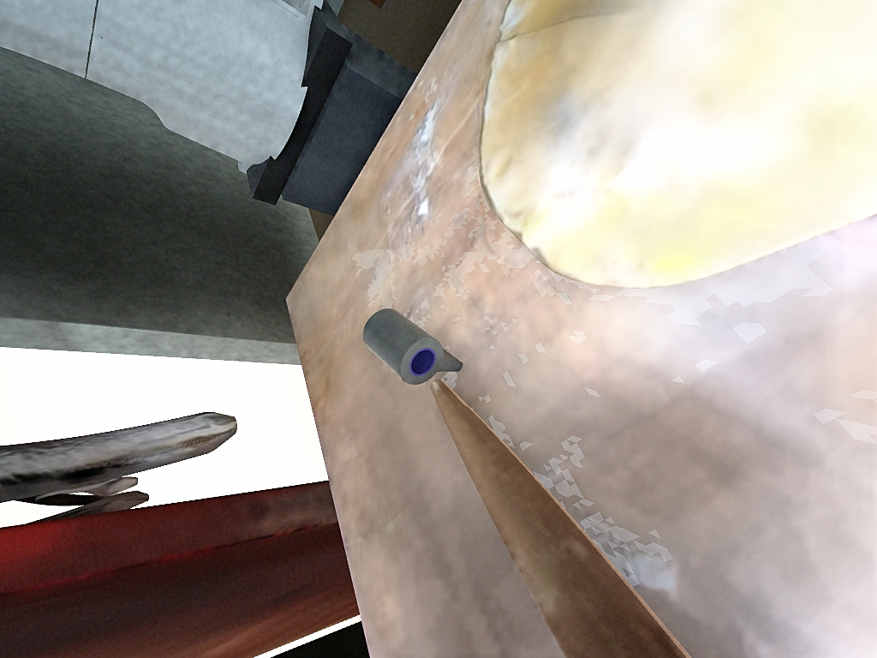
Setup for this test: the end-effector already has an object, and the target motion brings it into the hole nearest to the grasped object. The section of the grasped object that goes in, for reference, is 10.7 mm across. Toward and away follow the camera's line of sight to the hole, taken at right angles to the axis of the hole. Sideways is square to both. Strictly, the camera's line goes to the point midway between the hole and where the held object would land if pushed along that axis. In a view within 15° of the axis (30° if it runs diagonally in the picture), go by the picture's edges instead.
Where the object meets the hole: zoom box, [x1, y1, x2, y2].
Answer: [370, 340, 490, 460]
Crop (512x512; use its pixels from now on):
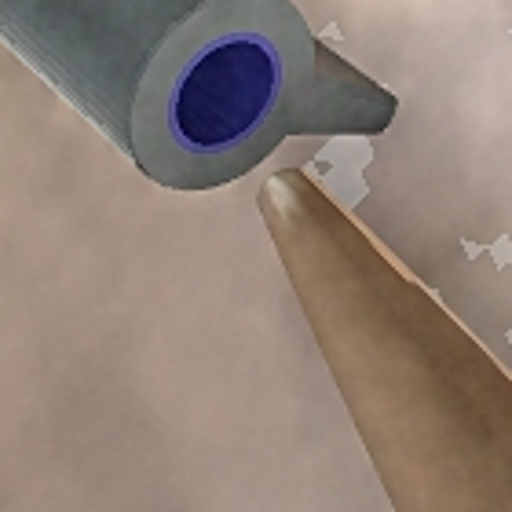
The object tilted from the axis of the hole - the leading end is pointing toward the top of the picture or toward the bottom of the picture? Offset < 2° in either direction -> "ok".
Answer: up
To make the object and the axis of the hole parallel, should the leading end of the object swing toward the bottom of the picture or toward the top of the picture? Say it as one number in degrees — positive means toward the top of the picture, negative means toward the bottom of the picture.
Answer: -11.7
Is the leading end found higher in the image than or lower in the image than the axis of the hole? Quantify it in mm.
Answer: lower, 3.6 mm
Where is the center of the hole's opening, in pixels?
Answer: (225, 93)
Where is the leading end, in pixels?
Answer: (279, 183)
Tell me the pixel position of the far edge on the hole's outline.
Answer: (255, 119)
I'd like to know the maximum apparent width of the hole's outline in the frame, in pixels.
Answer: 117 px
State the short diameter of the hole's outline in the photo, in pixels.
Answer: 81 px
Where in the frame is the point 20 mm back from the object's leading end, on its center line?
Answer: (373, 318)
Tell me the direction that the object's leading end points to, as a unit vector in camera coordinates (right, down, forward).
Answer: [-0.45, -0.55, 0.70]
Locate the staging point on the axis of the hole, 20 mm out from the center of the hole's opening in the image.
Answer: (338, 185)
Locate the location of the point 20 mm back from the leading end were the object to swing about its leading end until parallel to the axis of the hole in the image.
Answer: (401, 286)
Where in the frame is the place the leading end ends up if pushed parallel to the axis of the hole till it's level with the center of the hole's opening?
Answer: (214, 128)
